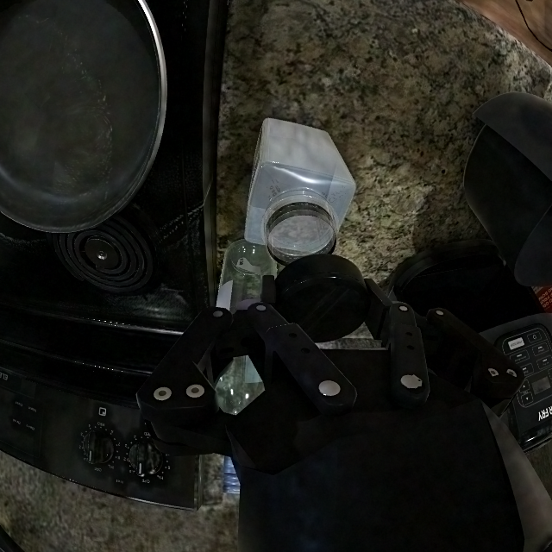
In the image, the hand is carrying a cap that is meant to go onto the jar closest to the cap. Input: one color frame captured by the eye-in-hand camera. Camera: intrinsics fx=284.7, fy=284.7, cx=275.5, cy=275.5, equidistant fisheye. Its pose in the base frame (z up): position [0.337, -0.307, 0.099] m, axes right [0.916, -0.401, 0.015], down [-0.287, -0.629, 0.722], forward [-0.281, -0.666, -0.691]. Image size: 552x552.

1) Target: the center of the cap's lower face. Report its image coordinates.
(318, 290)
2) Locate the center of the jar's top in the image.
(302, 244)
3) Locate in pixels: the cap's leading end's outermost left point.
(273, 296)
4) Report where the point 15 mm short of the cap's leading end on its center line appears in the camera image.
(321, 308)
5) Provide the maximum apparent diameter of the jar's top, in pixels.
74 px
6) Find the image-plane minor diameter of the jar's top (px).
56 px
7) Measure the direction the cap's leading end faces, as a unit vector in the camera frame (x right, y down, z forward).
[-0.01, -0.65, 0.76]
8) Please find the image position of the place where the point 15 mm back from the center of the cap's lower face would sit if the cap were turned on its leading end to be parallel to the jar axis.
(321, 310)
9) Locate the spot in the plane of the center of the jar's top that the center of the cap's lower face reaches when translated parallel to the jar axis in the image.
(312, 252)
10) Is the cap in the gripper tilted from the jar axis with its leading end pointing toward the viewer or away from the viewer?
away
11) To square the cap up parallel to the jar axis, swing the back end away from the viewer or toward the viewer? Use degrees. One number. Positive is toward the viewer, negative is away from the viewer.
-6
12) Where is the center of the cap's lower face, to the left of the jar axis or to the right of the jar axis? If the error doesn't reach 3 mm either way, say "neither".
right
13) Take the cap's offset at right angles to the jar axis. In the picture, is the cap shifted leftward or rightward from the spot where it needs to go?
It's shifted rightward.
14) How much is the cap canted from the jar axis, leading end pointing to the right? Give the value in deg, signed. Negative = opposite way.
-1
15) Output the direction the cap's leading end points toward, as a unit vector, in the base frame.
[-0.04, -0.09, -1.00]
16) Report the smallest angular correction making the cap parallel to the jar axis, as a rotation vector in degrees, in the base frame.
[5, -2, 0]
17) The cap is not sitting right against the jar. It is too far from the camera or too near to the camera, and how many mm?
Too far from the camera, by 8.4 mm.
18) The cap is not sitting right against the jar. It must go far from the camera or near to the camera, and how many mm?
Near to the camera, by 8.4 mm.
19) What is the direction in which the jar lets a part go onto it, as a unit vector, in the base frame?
[0.00, 0.00, -1.00]
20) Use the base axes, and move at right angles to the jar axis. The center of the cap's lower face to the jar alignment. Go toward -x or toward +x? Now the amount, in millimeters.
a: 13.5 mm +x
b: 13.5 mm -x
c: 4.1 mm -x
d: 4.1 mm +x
c
